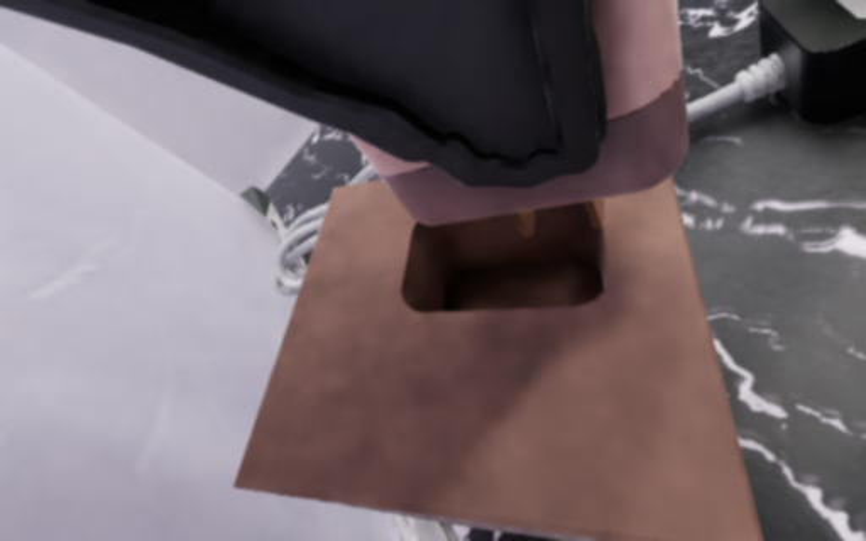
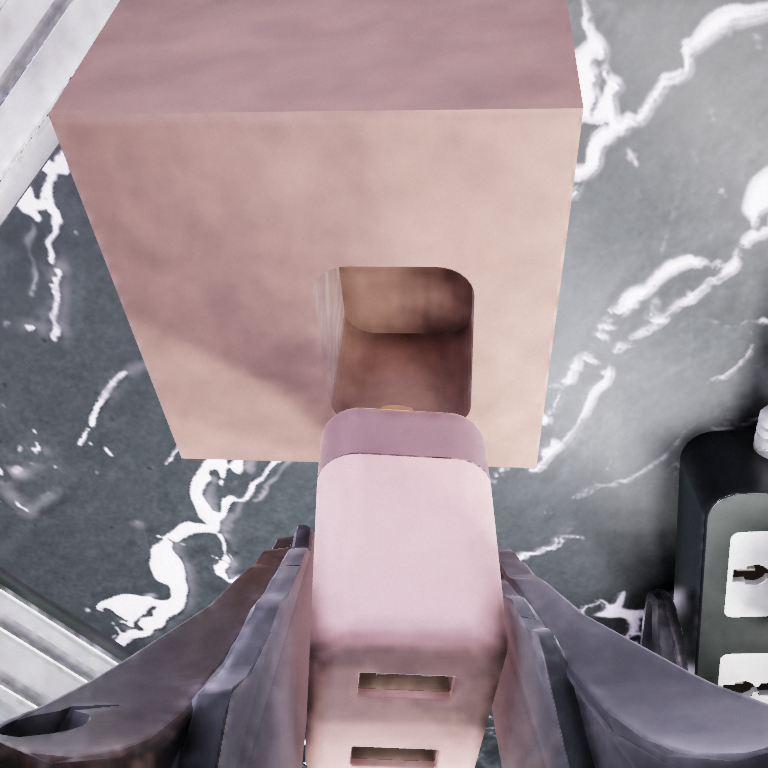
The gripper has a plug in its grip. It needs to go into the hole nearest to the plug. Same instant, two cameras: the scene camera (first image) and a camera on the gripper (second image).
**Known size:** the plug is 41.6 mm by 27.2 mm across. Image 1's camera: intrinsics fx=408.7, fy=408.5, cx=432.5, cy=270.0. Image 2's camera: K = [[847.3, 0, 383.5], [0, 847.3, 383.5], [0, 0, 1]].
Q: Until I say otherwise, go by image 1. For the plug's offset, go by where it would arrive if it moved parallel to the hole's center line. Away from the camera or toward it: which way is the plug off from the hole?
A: toward
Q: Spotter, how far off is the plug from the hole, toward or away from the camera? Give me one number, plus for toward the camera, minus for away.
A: +3.5 mm
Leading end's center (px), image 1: (564, 223)
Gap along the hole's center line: 7.5 mm
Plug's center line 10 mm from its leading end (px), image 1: (548, 185)
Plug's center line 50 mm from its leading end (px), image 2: (398, 655)
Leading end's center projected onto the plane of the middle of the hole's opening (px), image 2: (396, 403)
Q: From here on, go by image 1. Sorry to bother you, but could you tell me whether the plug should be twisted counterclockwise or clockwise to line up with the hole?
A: Counterclockwise
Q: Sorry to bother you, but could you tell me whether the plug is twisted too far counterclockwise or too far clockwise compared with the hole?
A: Clockwise
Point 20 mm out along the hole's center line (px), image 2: (389, 438)
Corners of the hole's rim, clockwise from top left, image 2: (308, 266), (475, 267), (470, 427), (333, 424)
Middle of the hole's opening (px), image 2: (396, 354)
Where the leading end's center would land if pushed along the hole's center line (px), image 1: (567, 247)
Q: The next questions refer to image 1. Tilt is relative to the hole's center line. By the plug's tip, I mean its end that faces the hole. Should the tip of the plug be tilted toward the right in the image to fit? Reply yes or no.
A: no
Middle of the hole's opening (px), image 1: (497, 250)
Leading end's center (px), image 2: (393, 432)
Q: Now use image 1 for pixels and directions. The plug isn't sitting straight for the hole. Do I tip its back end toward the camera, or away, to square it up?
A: Toward
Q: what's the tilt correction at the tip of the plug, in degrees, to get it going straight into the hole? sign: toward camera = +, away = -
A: -7.0°
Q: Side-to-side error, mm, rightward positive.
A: 13.8 mm
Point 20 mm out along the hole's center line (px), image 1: (473, 186)
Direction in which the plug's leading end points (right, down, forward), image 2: [0.00, -0.61, 0.79]
